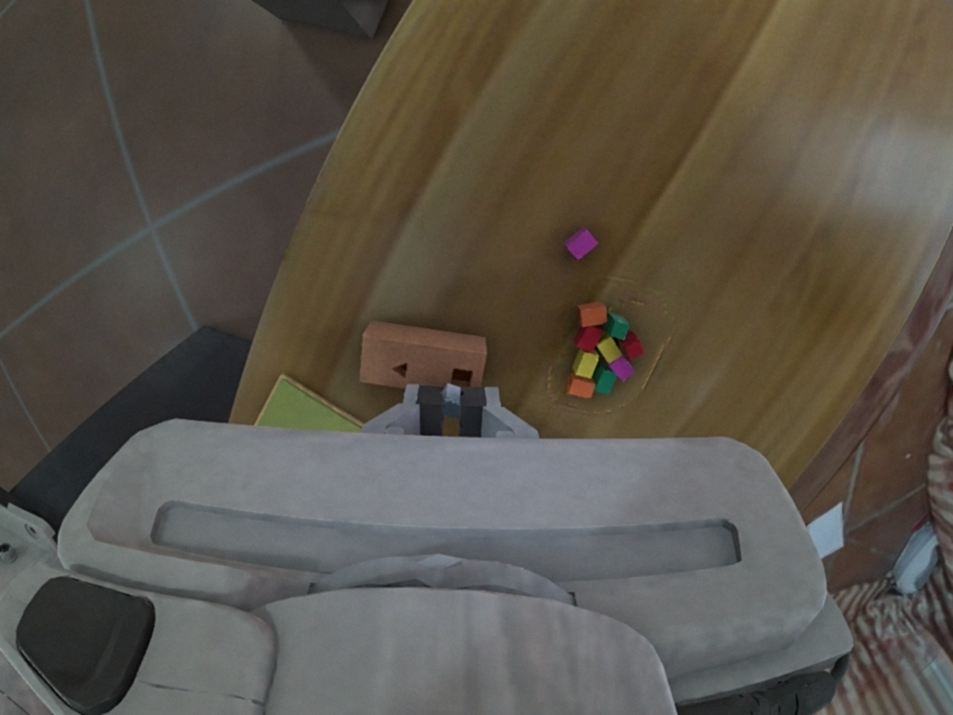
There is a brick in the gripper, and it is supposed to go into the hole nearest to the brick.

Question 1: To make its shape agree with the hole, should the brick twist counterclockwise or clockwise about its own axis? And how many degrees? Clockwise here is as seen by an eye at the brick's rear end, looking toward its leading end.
13° counterclockwise

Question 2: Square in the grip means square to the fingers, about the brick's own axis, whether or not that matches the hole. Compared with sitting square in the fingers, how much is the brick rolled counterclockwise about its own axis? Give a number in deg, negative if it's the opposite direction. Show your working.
Across its leading end, its midline runs from [443, 390] to [461, 395]
Square in the fingers, that would run from [443, 392] to [462, 393]
So it's rolled about 19° clockwise
Final answer: -19

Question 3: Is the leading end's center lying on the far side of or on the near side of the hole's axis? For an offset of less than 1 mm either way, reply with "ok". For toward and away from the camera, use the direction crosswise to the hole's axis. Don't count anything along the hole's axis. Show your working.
Leading end at [452, 392], hole at [461, 378]
Gap along the axis ≈ 7.1 mm
Pushed straight in, it lands at [453, 384]
Its miss has a component of 6.5 px to the far side
Scale that way ≈ 2.15 px/mm
Offset = 6.5 / 2.15 = 3.0 mm
Final answer: Far side

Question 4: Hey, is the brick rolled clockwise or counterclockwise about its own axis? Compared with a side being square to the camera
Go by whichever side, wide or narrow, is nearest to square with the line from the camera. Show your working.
Across its leading end, its midline runs from [443, 390] to [461, 395]
Square to the camera, that would run from [443, 392] to [462, 393]
So it's rolled about 18° clockwise
Final answer: Clockwise

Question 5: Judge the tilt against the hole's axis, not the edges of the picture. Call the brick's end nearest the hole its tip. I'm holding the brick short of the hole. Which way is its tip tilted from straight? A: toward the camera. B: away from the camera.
A
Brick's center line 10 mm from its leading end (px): [452, 408]
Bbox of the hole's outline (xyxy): [450, 368, 473, 389]
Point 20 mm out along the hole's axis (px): [461, 402]
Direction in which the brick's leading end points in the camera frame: [-0.01, -0.53, 0.85]
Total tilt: 8°
